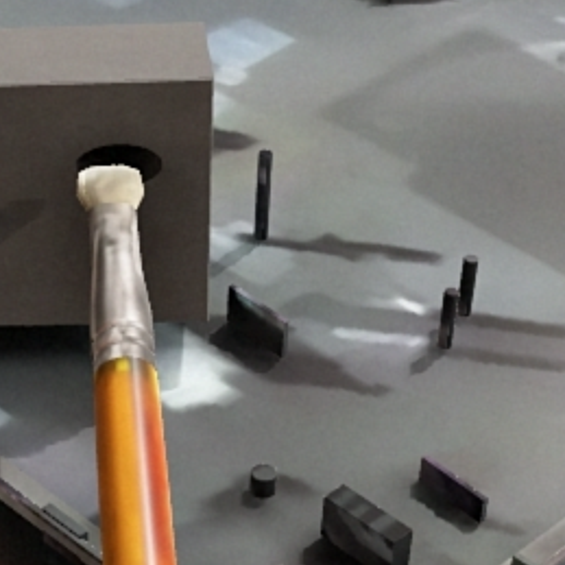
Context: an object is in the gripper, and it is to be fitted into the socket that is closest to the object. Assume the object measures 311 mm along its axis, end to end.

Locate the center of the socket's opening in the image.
(118, 165)
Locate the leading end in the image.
(108, 166)
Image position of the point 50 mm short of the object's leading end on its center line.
(127, 410)
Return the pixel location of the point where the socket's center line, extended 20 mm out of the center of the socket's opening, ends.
(122, 219)
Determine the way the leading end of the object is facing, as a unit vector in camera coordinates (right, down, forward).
[-0.01, -0.78, 0.63]
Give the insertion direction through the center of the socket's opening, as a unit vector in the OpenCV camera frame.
[0.03, -0.55, 0.83]
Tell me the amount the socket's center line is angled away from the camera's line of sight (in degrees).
22°
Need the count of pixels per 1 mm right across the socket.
6.7
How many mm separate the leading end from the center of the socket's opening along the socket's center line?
4.5 mm
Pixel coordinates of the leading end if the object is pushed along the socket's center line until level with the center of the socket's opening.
(107, 155)
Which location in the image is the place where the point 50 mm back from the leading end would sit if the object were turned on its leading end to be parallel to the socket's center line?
(117, 315)
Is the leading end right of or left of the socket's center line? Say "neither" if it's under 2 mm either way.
neither
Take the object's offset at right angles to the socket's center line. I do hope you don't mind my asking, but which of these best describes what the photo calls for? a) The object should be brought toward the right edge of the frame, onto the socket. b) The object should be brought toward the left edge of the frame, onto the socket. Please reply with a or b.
a
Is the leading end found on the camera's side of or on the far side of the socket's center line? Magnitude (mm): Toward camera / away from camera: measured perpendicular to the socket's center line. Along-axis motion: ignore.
camera's side, 1.8 mm
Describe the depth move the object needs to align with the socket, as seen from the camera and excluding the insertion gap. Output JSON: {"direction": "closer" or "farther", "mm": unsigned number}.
{"direction": "farther", "mm": 1.8}
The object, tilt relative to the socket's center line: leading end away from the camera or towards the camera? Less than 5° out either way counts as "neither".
towards
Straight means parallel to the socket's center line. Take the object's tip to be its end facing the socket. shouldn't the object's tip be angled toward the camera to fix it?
no
